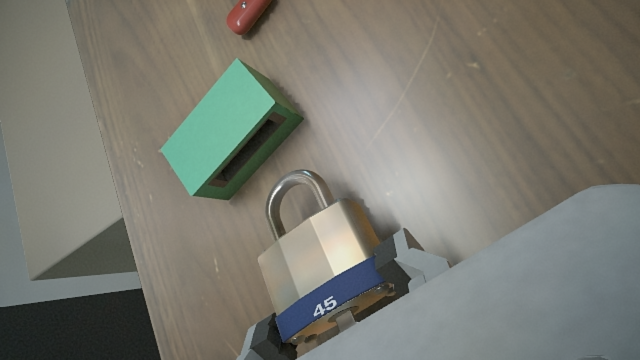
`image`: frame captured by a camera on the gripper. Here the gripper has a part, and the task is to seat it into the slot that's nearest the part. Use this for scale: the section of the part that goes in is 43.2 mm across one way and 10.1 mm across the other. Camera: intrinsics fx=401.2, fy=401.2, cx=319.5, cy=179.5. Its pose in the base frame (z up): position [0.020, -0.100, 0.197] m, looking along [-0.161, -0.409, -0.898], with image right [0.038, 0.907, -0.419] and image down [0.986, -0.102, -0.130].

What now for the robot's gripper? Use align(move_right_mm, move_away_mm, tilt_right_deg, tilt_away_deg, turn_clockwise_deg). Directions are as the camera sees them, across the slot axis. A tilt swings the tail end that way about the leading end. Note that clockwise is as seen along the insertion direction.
align(-7.0, 8.8, 13, 8, 0)

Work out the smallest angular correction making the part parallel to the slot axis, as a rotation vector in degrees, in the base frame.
[-7, 9, 10]

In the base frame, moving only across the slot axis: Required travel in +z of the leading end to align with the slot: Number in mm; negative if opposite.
-6.1

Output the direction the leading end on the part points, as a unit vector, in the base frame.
[-0.86, -0.47, -0.19]

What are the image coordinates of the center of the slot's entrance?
(247,151)

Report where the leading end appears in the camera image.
(284,176)

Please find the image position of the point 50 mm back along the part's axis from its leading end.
(322,266)

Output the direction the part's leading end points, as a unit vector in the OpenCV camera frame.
[-0.38, -0.78, 0.50]

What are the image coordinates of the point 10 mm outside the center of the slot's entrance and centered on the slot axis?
(257,164)

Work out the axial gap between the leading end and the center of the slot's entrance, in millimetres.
29.8 mm

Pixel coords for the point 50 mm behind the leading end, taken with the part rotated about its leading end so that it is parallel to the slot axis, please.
(347,255)
